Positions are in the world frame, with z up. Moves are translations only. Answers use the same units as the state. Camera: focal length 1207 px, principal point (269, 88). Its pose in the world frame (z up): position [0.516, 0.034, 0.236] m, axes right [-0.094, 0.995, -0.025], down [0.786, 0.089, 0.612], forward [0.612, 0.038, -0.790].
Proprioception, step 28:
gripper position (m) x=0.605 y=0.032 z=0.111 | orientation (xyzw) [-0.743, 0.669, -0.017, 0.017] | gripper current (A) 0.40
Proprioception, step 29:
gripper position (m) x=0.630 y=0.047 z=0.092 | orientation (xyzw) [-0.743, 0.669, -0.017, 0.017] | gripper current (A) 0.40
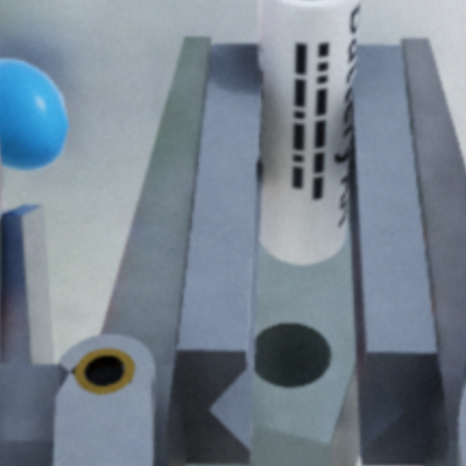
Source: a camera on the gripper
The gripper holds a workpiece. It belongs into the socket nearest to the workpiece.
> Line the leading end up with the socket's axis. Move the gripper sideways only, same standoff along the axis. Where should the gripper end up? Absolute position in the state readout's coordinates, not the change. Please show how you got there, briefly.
Now at x=0.630 y=0.047 z=0.092
Move by x=0.000 y=-0.002 z=-0.005
x: 0.630 + 0.000 = 0.630
y: 0.047 - 0.002 = 0.045
z: 0.092 - 0.005 = 0.087
So: x=0.630 y=0.045 z=0.087
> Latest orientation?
[-0.743, 0.669, -0.017, 0.017]
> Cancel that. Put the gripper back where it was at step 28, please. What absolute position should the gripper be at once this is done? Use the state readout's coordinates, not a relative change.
x=0.605 y=0.032 z=0.111
